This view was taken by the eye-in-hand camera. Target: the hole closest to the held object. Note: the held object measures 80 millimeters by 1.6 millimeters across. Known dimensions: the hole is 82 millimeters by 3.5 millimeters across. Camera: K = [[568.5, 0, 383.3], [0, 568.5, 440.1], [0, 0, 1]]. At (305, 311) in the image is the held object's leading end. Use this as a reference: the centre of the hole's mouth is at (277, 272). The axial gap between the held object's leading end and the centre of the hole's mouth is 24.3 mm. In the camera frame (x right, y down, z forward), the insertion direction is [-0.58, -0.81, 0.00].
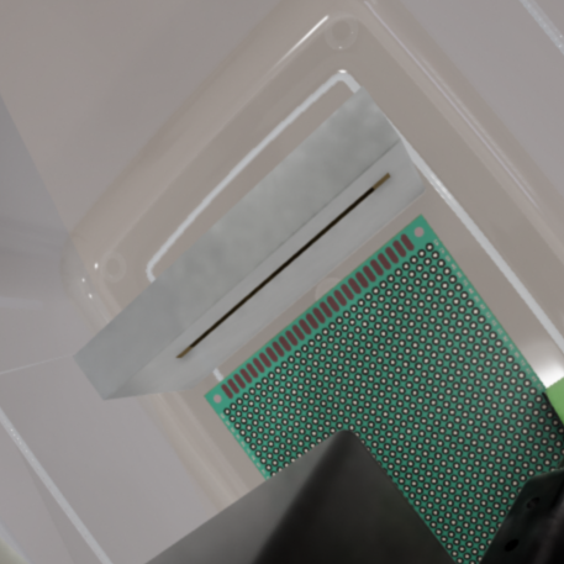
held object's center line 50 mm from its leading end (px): (412, 457)
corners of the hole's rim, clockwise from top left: (188, 347), (372, 186), (374, 190), (193, 347)
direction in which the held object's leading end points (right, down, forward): [-0.59, -0.81, -0.03]
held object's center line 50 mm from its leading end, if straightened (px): (411, 458)
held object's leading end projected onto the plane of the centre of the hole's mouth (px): (254, 239)
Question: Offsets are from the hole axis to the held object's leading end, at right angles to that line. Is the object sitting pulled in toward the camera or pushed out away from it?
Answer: Pulled in toward the camera, 31.9 mm.
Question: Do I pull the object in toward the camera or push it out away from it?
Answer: Push it out away from the camera, 31.9 mm.
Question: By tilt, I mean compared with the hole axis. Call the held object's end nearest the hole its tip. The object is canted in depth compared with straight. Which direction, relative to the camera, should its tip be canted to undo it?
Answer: Away from the camera
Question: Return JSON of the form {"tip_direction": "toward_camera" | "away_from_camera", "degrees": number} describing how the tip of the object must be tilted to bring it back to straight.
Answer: {"tip_direction": "away_from_camera", "degrees": 2}
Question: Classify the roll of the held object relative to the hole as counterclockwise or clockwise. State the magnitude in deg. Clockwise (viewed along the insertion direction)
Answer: counterclockwise, 1°
